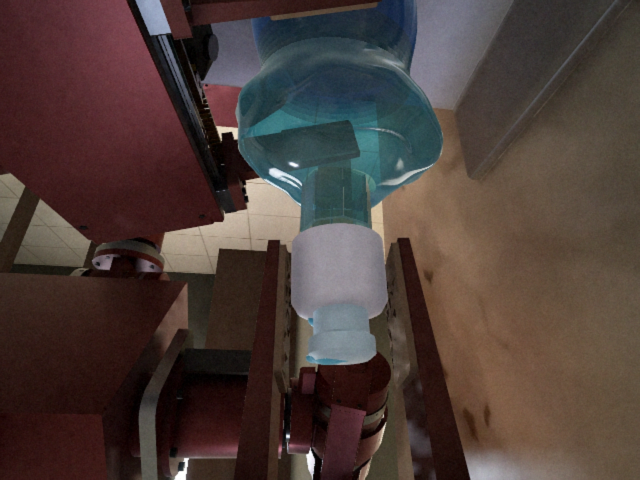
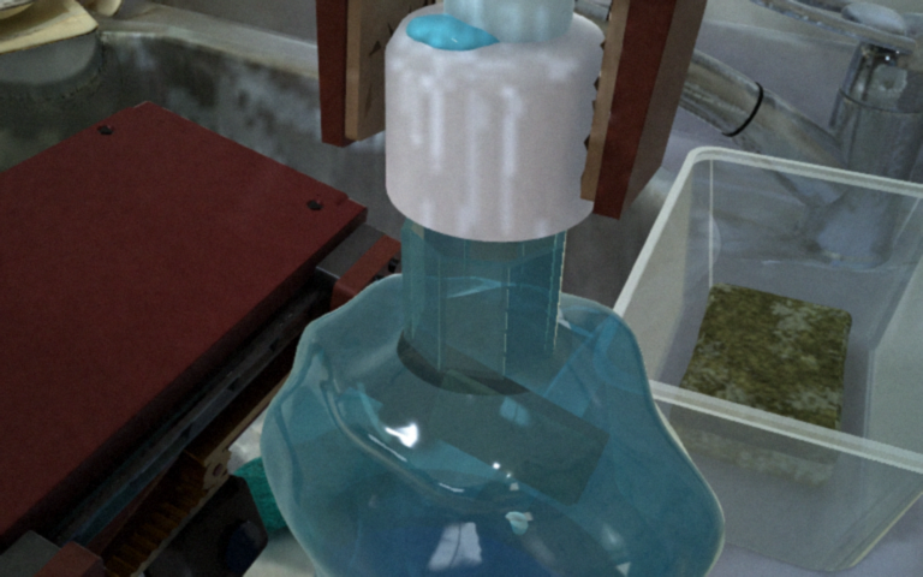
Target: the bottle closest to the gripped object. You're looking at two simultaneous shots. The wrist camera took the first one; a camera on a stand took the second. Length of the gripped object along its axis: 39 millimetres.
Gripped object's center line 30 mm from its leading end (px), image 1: [340, 333]
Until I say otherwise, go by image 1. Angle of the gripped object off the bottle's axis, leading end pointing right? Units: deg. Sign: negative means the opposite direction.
-1
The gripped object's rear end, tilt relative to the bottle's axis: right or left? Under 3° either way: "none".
none
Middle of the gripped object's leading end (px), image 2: [491, 184]
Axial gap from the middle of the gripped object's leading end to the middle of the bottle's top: 5 mm
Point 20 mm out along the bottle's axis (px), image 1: [337, 287]
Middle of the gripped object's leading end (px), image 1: [337, 246]
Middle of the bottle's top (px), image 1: [336, 234]
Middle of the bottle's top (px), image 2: [486, 221]
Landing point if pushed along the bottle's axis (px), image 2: [490, 216]
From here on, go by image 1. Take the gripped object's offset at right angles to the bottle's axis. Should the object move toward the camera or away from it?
away
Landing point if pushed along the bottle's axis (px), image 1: [336, 232]
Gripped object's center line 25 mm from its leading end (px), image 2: [502, 15]
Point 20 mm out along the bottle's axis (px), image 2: [490, 94]
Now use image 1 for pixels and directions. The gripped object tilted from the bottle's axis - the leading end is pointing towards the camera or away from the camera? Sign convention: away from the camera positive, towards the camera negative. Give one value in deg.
0
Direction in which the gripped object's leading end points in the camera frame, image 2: [-0.04, 0.81, 0.58]
